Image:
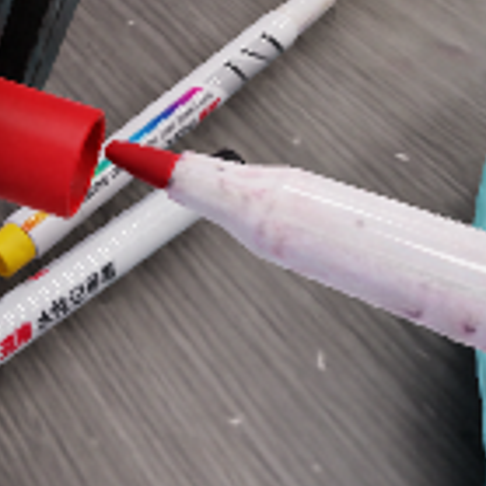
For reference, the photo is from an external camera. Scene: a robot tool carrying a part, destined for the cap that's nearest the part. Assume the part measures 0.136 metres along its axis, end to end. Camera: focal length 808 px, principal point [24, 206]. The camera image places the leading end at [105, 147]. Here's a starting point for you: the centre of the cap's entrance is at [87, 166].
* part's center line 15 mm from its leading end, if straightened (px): [268, 198]
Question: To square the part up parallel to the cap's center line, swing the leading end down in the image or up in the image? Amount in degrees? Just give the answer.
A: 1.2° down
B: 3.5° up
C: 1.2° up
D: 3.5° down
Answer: D
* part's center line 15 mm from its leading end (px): [263, 207]
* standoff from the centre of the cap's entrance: 1.4 mm
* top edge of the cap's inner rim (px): [101, 119]
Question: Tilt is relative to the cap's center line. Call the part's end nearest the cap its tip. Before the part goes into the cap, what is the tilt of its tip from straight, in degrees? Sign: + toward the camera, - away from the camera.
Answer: -7.9°
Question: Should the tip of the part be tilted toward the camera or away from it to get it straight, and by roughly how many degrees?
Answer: Toward the camera, 7.9°
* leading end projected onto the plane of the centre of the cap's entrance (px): [91, 143]
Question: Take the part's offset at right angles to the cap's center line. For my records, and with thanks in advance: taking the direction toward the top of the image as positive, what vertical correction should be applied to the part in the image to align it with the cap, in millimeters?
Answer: -2.2 mm
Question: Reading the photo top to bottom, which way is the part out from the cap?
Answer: Toward the top
